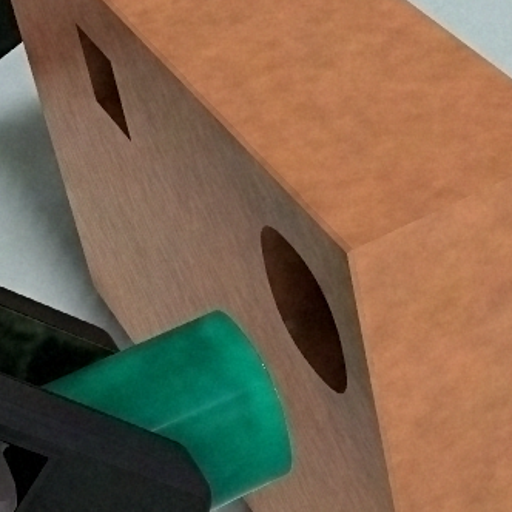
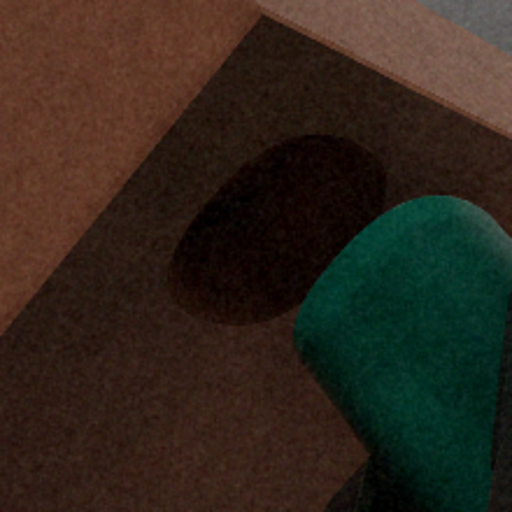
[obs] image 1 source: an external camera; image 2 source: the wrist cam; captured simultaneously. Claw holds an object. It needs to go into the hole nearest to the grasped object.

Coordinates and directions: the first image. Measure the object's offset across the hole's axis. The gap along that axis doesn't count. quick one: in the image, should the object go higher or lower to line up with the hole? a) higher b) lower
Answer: a
